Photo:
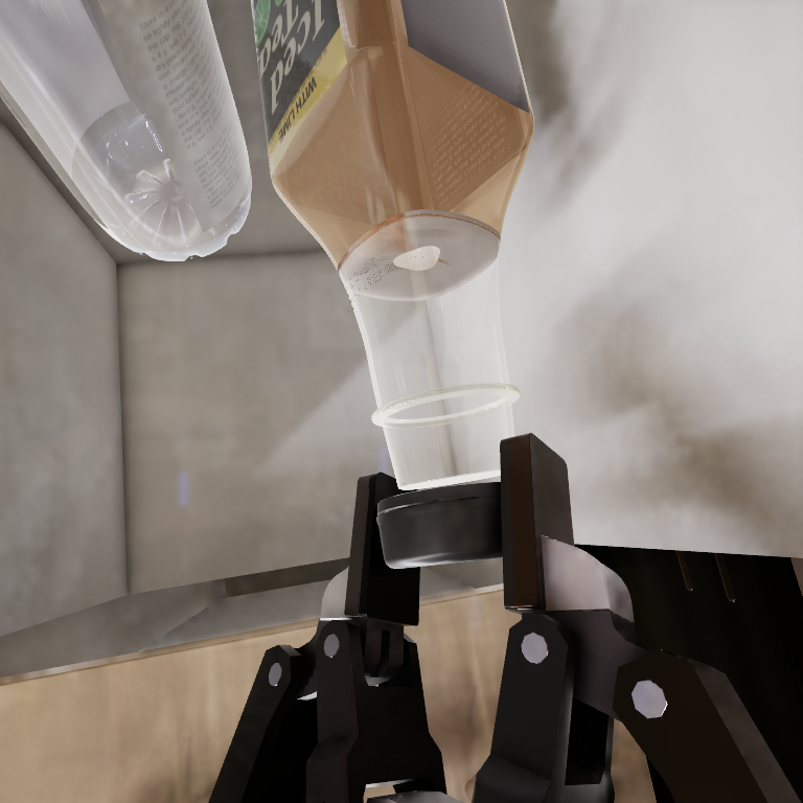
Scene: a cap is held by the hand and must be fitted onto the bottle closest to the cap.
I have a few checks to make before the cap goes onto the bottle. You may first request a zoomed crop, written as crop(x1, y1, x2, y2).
crop(330, 390, 580, 640)
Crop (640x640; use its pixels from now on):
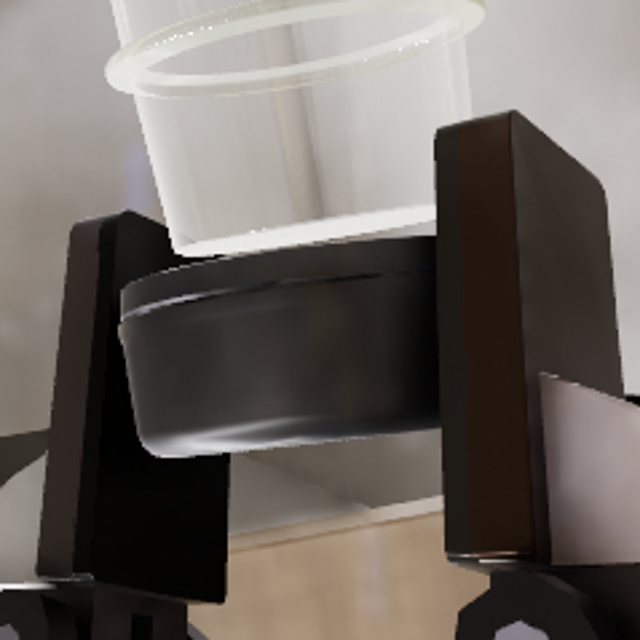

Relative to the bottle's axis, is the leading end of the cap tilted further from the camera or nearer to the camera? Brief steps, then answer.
If it were straight, the cap would be seen about 88° from end-on
It's seen about 83° from end-on
Its back end leans 88 - 83 = 5° nearer to the camera, so its leading end points further from the camera
Answer: Further

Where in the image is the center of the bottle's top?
(326, 233)

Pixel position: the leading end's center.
(315, 270)

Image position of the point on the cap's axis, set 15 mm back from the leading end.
(336, 425)

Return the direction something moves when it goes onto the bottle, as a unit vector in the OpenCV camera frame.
[-0.15, -0.96, 0.23]

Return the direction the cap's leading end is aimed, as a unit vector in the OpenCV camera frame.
[-0.10, -0.95, 0.30]

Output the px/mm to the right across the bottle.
10.0

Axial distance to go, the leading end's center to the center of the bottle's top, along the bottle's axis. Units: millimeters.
3.3 mm

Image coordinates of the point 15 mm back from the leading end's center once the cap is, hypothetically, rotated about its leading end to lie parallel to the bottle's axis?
(342, 423)

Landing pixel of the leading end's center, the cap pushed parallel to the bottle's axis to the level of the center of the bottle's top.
(310, 237)

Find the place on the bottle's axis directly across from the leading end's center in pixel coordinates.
(332, 266)
